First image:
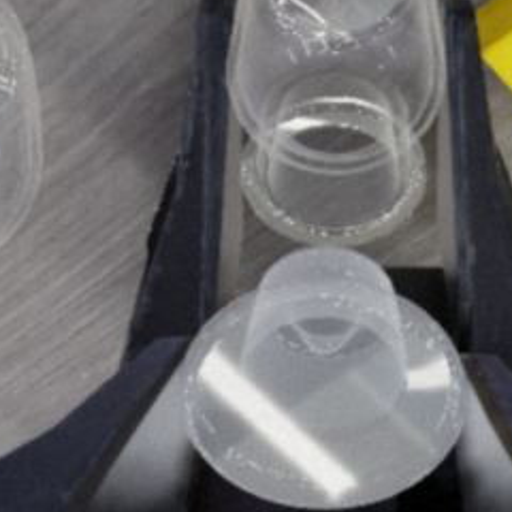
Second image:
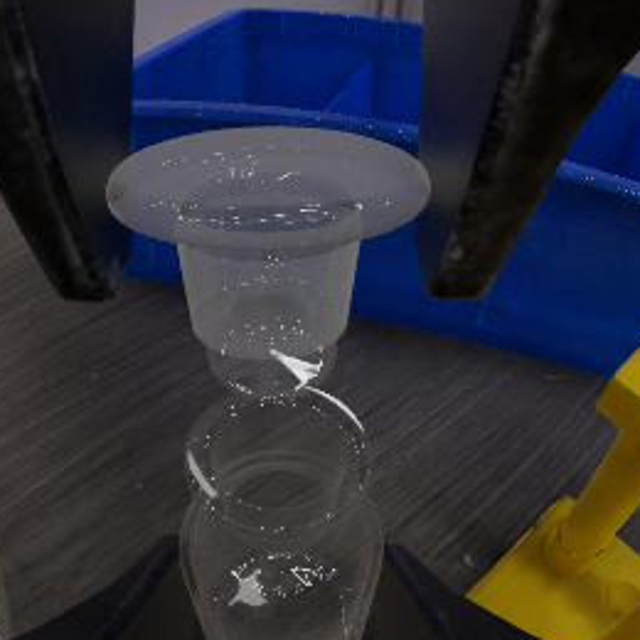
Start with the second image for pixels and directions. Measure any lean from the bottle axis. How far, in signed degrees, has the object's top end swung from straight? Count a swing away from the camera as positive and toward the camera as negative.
+9°

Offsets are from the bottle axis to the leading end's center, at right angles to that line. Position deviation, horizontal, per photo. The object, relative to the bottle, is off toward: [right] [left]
Left
